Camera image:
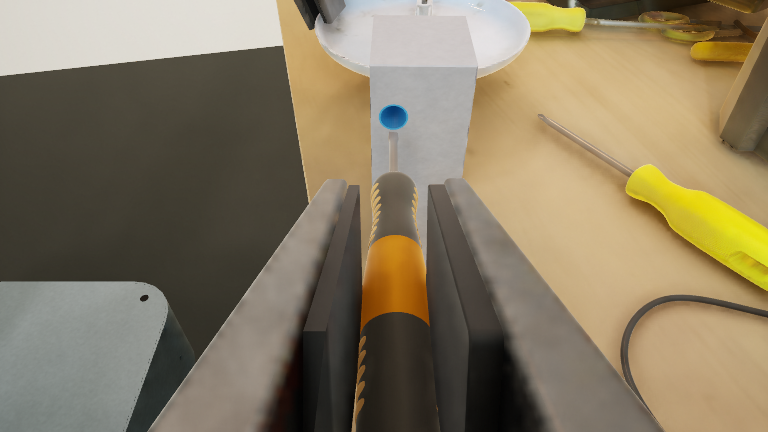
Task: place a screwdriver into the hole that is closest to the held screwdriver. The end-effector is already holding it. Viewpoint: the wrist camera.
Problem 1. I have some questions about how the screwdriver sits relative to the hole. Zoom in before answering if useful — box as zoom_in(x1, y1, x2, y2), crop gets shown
zoom_in(310, 50, 470, 210)
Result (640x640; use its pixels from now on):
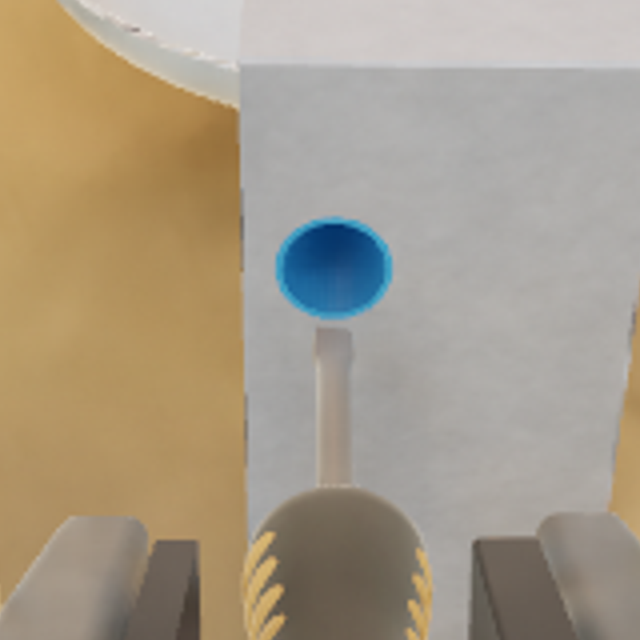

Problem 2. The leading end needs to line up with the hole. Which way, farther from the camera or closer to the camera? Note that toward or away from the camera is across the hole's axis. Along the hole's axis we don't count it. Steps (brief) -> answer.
Leading end at x=333, y=331, hole at x=334, y=269
Gap along the axis ≈ 13.1 mm
Pushed straight in, it lands at x=334, y=251
Its miss has a component of 18.2 px closer to the camera
Scale that way ≈ 9.29 px/mm
Offset = 18.2 / 9.29 = 2.0 mm
=> farther

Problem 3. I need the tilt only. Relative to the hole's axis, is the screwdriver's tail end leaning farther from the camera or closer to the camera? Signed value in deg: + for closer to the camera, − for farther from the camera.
11

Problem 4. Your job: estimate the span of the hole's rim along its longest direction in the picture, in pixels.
104 px

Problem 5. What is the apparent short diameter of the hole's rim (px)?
89 px

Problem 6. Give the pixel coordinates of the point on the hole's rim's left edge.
x=281, y=269

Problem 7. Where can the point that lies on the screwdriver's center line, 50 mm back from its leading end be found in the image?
x=340, y=626

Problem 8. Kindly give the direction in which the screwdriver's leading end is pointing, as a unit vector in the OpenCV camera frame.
[0.01, -0.53, 0.85]

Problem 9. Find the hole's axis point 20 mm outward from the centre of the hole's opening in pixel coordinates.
x=332, y=396

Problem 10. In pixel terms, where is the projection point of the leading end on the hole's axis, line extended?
x=333, y=350
